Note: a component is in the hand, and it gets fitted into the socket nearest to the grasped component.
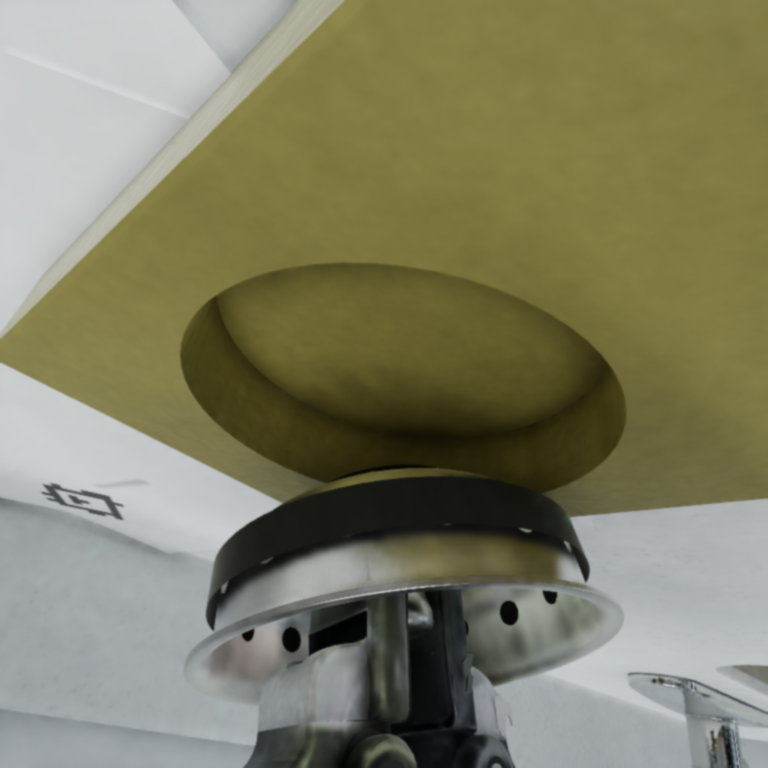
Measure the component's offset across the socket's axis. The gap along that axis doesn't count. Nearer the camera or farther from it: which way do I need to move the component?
Nearer the camera.

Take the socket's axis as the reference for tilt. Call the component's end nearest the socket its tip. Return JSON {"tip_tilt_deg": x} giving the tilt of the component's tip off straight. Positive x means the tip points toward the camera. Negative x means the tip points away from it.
{"tip_tilt_deg": -9}

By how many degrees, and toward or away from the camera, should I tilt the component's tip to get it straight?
9 degrees, toward the camera.

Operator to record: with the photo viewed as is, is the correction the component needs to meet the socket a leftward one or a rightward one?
Leftward

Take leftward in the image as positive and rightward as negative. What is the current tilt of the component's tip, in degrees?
15°

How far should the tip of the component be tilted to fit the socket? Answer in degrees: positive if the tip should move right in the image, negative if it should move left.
+15°

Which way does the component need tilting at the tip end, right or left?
Right
